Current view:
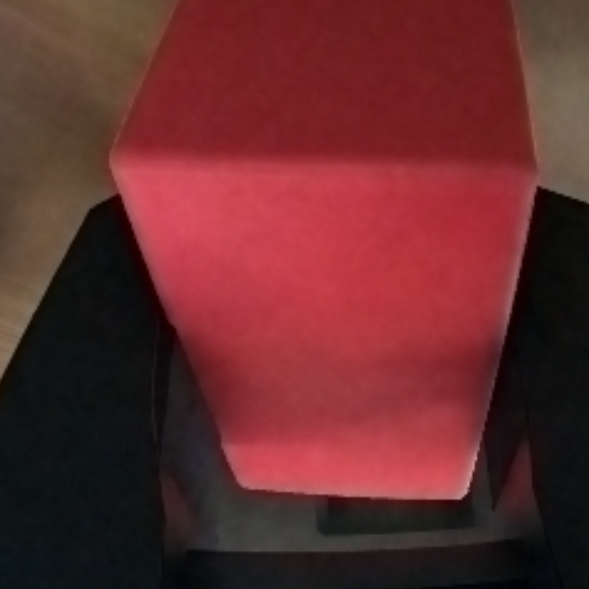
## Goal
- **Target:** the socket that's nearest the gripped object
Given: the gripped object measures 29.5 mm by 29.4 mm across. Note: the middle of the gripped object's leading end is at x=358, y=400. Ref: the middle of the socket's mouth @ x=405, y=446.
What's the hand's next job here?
Tilt the gripped object's back end 8° toward the bottom of the picture, pivoting on its leading end. Turn it 6° counterclockwise, as seen from its back end. Move the gripped object 7.3 mm right and 0.7 mm toward the top of the picture. Then push it straight in.
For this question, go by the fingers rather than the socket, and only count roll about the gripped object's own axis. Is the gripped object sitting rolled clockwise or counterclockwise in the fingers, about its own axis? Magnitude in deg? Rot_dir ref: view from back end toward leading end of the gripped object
6° clockwise
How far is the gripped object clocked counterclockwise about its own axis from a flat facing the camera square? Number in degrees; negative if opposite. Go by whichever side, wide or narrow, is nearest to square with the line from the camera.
-7
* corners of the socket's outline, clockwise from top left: x=314, y=369, x=484, y=360, x=503, y=524, x=316, y=536
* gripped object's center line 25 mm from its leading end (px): x=351, y=299
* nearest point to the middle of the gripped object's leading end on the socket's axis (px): x=412, y=394
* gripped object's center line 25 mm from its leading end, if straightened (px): x=354, y=328
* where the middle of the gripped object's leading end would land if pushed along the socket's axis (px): x=361, y=451
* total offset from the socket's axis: 7.4 mm
